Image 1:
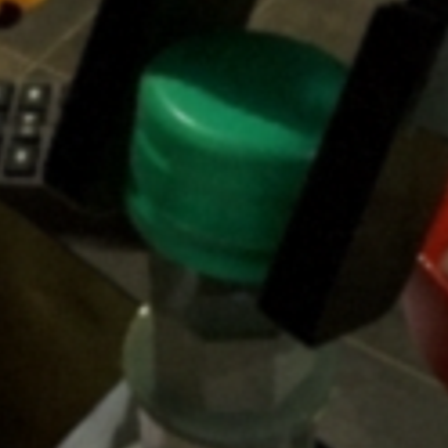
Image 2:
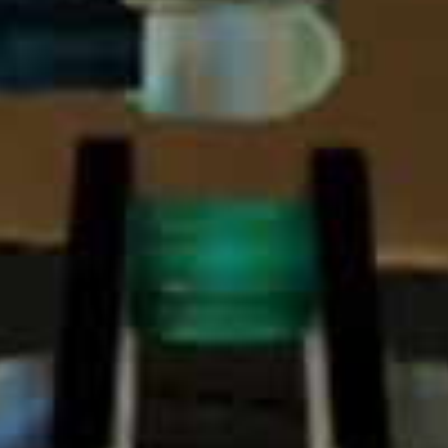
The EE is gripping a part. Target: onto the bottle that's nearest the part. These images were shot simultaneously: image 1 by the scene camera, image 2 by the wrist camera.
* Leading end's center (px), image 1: [237, 208]
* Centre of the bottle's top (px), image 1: [232, 275]
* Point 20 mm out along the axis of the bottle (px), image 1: [236, 153]
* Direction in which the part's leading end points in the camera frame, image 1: [-0.11, 0.84, 0.52]
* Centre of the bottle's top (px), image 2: [218, 111]
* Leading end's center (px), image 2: [219, 198]
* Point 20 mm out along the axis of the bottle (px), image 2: [215, 260]
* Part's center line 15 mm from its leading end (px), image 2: [218, 314]
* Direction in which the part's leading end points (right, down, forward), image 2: [0.01, -0.98, 0.19]
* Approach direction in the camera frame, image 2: [0.02, -1.00, -0.01]
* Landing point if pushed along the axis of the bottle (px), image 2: [221, 111]
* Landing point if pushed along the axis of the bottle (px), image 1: [235, 277]
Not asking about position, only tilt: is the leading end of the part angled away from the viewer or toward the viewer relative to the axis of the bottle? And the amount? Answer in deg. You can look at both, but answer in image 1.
Toward, 9°
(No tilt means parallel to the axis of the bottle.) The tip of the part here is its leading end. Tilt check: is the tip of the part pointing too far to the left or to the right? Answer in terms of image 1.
left
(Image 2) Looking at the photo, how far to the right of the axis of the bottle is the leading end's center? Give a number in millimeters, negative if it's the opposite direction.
0
